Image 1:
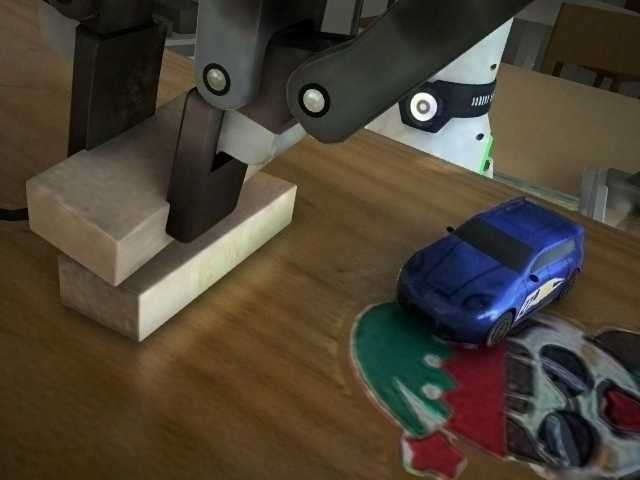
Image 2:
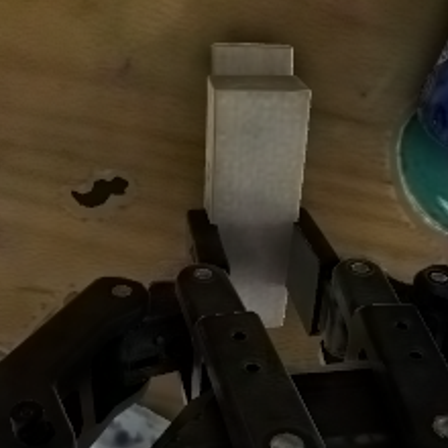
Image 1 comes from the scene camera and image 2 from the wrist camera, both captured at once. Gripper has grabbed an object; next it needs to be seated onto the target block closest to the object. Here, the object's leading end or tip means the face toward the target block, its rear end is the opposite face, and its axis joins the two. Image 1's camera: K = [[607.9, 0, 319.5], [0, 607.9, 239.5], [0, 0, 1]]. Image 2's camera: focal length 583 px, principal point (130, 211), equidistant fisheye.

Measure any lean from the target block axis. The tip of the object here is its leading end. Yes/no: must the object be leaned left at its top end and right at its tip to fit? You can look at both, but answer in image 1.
yes

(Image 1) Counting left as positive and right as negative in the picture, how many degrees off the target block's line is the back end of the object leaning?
-3.9°

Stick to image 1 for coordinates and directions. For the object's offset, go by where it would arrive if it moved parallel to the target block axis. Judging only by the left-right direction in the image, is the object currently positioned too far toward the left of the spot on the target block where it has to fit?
Yes

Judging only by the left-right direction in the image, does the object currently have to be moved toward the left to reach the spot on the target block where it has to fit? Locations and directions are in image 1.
No

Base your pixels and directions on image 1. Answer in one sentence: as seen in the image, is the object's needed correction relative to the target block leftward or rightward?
Its needed correction is rightward.

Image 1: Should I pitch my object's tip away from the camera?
No.

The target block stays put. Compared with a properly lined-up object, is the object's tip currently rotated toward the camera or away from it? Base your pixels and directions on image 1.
The tip is rotated 14.6° away from the camera.

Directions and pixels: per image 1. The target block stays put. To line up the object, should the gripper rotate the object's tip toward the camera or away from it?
Rotate the tip 14.6° toward the camera.

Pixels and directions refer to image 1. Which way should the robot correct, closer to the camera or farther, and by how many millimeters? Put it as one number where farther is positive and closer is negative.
+5 mm

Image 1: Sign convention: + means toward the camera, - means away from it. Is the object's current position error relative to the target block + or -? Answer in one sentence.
The error is +.
